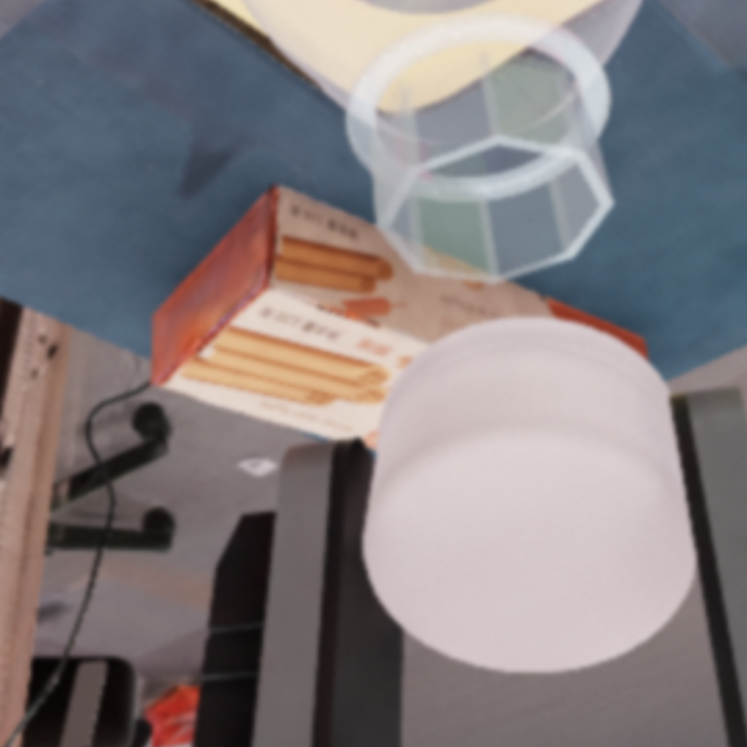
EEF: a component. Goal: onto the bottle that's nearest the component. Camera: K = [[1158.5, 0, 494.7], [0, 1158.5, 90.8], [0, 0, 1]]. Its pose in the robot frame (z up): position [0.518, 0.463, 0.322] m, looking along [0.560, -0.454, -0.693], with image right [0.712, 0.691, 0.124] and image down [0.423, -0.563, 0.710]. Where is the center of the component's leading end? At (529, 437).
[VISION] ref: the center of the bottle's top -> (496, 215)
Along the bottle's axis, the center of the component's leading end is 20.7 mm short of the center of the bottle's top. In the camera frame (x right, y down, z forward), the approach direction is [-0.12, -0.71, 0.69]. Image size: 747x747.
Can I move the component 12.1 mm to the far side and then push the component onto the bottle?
Not yet. That move goes the wrong way. Tilt the component's back end 6.4 deg right and 20.2 deg to the far side, pivoting on its leading end. Move the component 12.1 mm to the near side. Then guide it straight on.
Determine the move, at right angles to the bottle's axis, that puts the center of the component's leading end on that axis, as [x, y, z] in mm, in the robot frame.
[-9.1, 8.0, 0.0]
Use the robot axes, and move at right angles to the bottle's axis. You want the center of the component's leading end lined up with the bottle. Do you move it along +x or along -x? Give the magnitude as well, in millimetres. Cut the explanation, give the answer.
-x, 9.1 mm
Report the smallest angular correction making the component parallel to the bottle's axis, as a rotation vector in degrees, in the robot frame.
[8, 20, 0]
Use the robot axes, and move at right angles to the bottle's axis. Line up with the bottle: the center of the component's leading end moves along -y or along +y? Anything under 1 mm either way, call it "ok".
+y
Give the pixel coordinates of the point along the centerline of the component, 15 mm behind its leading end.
(529, 549)
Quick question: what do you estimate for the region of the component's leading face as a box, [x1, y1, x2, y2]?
[380, 315, 680, 545]
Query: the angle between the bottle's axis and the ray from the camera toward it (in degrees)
52.2 deg
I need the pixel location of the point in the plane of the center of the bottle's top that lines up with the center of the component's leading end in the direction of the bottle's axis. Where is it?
(504, 277)
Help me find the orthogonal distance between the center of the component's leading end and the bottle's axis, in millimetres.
12.1 mm
